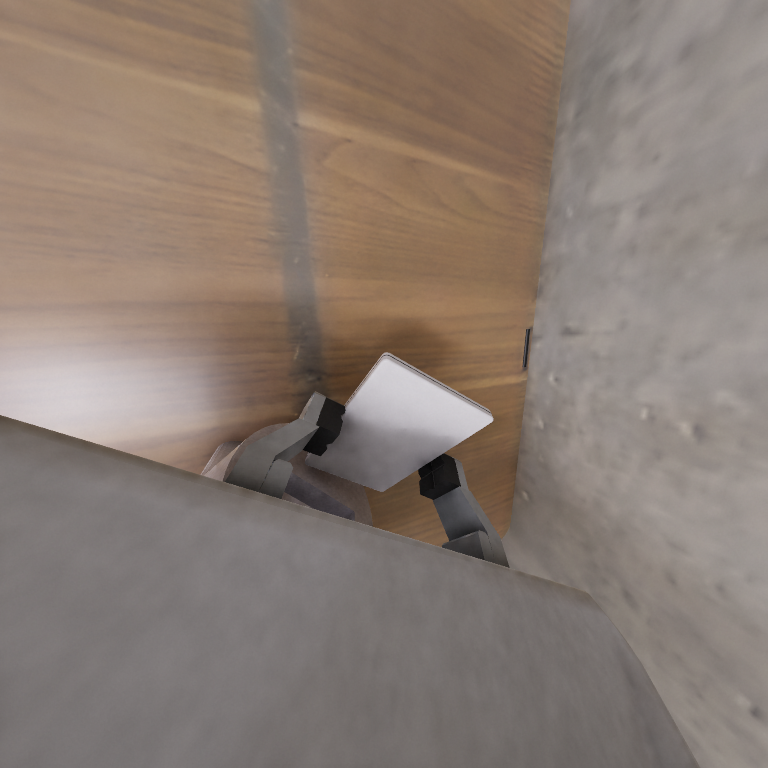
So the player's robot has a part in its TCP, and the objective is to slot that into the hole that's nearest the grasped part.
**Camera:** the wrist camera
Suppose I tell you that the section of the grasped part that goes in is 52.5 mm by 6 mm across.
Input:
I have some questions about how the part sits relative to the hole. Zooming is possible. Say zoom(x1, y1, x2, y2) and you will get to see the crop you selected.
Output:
zoom(180, 300, 550, 670)
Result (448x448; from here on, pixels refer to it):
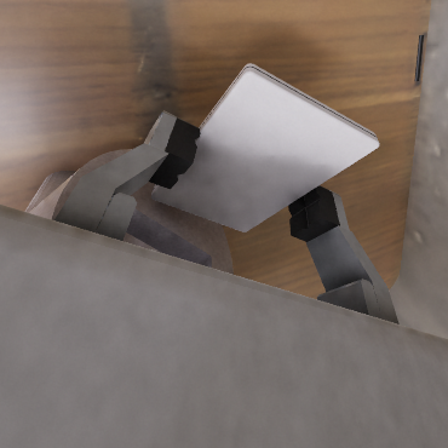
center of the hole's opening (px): [164, 240]
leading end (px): [199, 211]
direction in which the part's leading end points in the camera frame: [-0.57, 0.63, 0.53]
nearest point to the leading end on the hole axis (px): [179, 230]
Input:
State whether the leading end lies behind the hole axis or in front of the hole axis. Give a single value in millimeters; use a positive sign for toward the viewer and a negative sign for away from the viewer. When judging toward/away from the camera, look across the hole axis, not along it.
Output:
-18.3
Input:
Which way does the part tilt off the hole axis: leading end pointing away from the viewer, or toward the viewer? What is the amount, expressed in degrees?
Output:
away, 20 deg
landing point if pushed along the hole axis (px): [186, 220]
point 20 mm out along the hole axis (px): [198, 217]
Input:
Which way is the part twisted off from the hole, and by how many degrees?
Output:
Counterclockwise, 2°
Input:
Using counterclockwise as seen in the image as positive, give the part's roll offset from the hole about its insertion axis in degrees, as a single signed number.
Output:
2
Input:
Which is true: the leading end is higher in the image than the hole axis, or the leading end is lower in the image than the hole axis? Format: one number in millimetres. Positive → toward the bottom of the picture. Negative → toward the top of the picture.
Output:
-1.8
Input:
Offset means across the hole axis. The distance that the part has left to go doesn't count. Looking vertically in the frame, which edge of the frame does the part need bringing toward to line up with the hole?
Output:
The bottom edge
